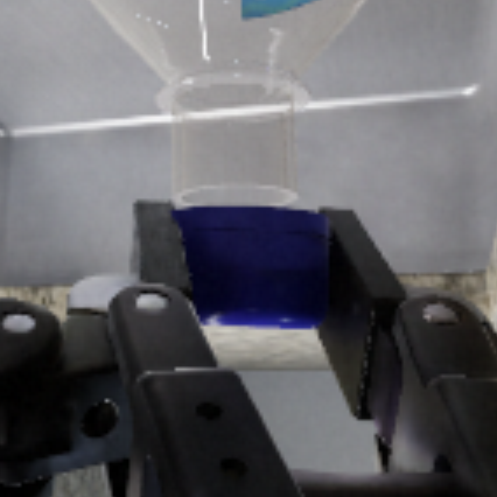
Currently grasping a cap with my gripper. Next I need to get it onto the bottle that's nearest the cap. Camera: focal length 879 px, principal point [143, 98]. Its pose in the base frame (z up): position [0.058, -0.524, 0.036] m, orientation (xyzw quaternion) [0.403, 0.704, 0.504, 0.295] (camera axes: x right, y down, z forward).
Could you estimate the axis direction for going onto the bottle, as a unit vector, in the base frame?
[0.00, 0.00, -1.00]

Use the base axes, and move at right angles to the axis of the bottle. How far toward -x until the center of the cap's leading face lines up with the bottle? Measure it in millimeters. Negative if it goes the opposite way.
-12.3

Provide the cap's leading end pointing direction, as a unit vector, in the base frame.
[-0.08, -0.01, -1.00]

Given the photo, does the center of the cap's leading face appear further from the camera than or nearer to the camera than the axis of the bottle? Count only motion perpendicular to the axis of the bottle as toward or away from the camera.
Nearer

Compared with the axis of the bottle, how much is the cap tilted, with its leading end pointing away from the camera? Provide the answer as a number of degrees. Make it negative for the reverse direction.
-4

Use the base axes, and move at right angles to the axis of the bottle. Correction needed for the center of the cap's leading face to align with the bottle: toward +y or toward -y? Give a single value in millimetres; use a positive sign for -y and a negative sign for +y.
-6.3

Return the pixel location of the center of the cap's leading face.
[246, 215]

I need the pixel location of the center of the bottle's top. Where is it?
[235, 198]

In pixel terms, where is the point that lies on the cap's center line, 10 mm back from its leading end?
[246, 270]

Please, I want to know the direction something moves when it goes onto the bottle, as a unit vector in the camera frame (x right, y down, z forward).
[0.01, -0.95, 0.32]

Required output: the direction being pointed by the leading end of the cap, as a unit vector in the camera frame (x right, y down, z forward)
[0.04, -0.97, 0.24]

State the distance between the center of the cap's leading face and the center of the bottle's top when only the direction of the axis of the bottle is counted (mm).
6.2

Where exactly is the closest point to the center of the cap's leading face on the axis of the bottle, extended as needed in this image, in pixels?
[235, 228]

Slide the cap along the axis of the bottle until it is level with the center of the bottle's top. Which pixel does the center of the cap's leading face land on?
[246, 182]

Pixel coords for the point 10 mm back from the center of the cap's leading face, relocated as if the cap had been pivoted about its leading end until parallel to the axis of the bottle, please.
[248, 270]
